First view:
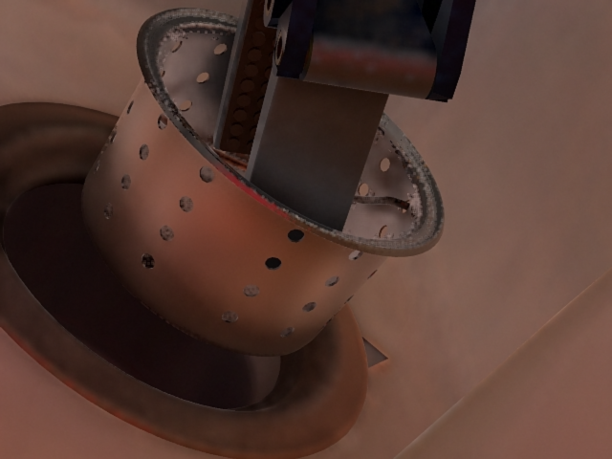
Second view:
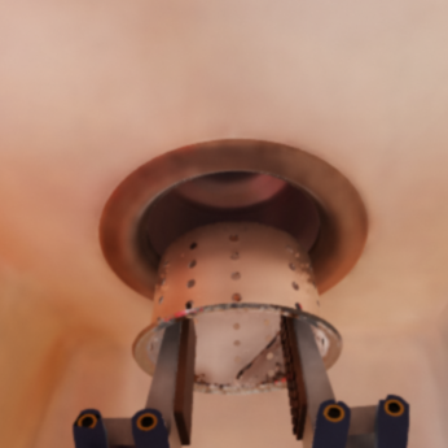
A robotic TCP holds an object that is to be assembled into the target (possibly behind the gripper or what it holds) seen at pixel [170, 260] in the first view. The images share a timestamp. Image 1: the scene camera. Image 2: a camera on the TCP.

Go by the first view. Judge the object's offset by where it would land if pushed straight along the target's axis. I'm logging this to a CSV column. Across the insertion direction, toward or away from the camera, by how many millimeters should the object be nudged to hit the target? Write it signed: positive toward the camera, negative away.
2.1
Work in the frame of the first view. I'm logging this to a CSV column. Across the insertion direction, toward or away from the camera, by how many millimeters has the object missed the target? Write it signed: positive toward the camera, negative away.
-2.1
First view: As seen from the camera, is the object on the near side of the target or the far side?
far
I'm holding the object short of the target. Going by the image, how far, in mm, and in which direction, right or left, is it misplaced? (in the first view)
5.4 mm, right
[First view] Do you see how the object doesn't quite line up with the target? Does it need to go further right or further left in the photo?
It needs to go further left.
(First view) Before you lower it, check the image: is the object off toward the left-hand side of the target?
No
